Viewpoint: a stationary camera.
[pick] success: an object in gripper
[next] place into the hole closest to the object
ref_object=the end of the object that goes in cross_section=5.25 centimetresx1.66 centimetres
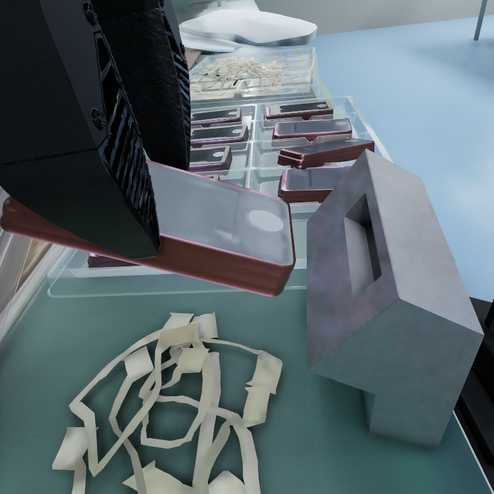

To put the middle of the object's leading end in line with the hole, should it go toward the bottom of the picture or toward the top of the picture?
up

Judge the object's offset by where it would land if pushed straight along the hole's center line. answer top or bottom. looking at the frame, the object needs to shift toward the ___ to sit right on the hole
top

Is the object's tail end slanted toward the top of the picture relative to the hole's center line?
no

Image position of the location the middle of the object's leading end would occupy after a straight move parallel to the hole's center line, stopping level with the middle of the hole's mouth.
(342, 269)

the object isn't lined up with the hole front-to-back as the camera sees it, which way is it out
back, away from the camera

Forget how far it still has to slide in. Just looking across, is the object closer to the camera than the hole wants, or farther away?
farther away

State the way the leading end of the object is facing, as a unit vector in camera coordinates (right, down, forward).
[0.96, 0.25, 0.13]

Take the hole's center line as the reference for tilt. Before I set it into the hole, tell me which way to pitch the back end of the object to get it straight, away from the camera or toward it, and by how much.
Toward the camera by 4.2°

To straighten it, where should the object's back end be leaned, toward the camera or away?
It should be leaned toward the camera.

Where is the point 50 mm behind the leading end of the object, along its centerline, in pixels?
(172, 215)

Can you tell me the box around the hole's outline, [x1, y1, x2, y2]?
[343, 191, 382, 300]

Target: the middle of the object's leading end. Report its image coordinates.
(287, 245)

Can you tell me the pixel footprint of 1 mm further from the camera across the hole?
1.1

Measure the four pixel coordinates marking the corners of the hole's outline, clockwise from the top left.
(365, 191), (382, 275), (353, 300), (343, 216)

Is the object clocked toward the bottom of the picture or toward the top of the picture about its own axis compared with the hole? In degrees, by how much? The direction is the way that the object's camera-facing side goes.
up, 8.8°

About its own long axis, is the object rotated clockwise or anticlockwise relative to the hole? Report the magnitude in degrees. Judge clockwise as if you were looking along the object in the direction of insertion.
anticlockwise, 8.8°

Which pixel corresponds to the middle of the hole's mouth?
(359, 241)
